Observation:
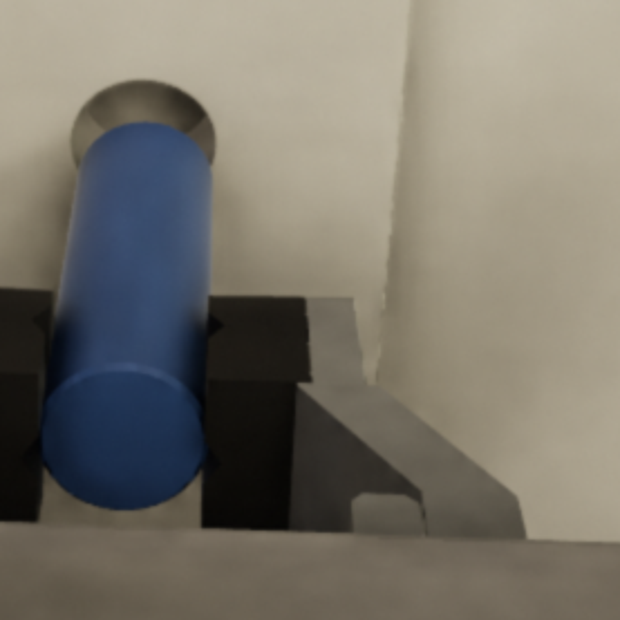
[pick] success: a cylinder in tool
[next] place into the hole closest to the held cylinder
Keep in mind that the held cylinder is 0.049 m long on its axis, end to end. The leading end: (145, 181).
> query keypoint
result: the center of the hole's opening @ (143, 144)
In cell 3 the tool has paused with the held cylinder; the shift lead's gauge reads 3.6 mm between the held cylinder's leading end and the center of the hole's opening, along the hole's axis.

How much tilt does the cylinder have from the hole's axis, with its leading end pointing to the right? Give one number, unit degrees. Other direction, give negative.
0.5
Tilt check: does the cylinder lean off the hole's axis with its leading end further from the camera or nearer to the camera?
Further
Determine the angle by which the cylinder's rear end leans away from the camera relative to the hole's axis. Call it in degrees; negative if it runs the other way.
-4.9
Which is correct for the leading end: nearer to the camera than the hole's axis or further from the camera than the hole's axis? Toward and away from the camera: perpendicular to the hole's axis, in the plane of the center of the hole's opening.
Further
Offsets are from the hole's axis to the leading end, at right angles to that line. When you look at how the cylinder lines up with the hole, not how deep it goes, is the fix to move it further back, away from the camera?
No
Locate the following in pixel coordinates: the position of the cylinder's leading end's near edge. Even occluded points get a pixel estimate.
(149, 119)
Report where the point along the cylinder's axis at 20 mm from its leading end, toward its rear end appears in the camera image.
(137, 272)
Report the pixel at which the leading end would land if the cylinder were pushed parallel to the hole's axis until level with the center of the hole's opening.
(146, 164)
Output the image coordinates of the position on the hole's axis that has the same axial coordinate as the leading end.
(141, 161)
